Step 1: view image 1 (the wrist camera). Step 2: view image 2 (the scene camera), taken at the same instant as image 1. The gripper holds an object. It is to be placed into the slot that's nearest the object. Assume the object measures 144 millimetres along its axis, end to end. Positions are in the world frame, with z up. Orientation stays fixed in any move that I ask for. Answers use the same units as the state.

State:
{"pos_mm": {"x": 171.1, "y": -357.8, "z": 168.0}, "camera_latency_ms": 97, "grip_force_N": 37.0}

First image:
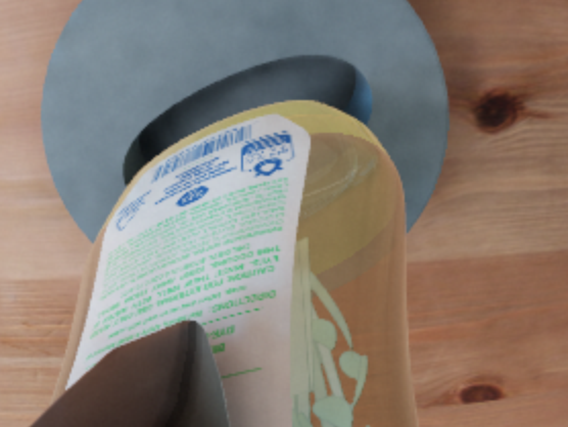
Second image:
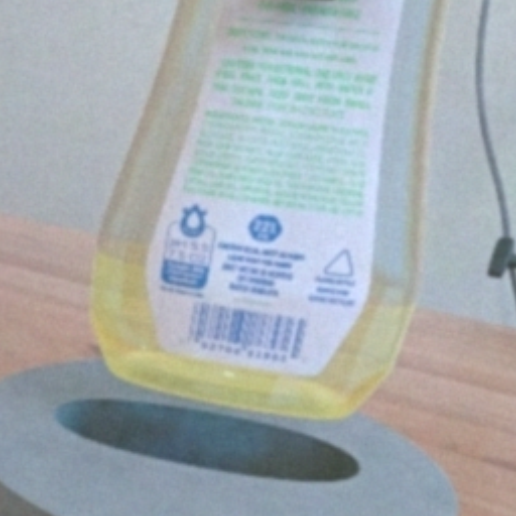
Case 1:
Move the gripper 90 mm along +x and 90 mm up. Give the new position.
{"x": 261.1, "y": -357.8, "z": 258.0}
